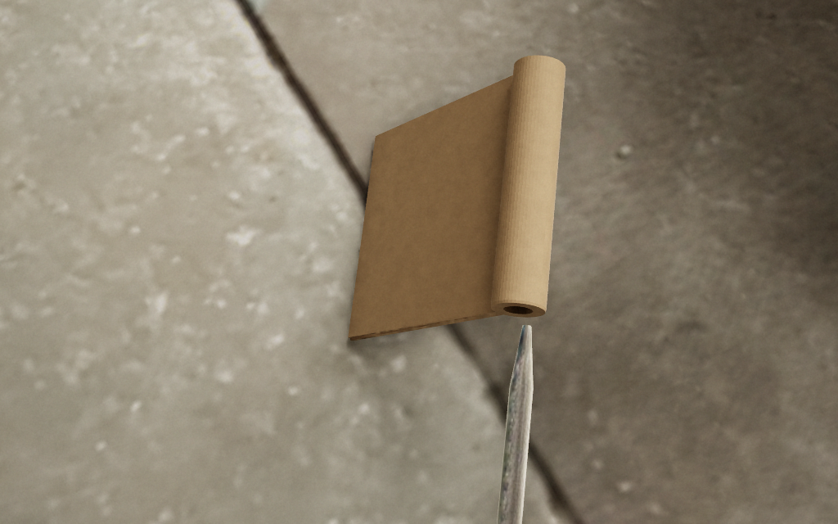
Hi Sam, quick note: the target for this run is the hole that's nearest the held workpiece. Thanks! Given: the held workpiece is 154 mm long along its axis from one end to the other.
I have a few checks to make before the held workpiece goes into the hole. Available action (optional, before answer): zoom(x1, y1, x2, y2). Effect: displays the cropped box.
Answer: zoom(430, 280, 600, 450)
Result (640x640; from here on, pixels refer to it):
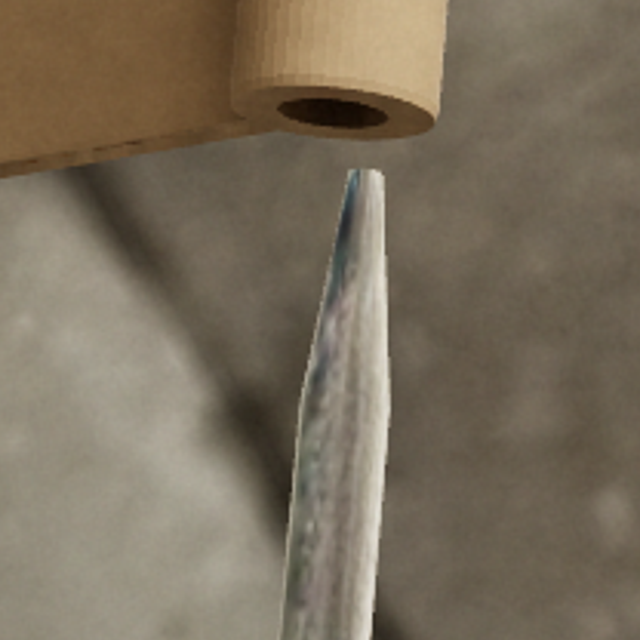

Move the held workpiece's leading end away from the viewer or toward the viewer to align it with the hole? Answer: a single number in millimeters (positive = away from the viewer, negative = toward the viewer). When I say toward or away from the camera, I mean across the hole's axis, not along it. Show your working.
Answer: Leading end at [365, 172], hole at [333, 113]
Gap along the axis ≈ 0.9 mm
Pushed straight in, it lands at [366, 158]
Its miss has a component of 41.9 px away from the viewer
Scale that way ≈ 4.26 px/mm
Offset = 41.9 / 4.26 = 9.8 mm
Answer: -9.8

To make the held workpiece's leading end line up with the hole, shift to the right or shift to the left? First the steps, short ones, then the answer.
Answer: Leading end at [365, 172], hole at [333, 113]
Gap along the axis ≈ 0.9 mm
Pushed straight in, it lands at [366, 158]
Its miss has a component of 37.6 px to the right
Scale that way ≈ 17.25 px/mm
Offset = 37.6 / 17.25 = 2.2 mm
Answer: left
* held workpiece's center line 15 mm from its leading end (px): [343, 421]
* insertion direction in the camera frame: [0.11, -0.95, 0.29]
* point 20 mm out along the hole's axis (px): [302, 459]
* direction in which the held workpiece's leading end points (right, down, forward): [0.12, -0.95, 0.30]
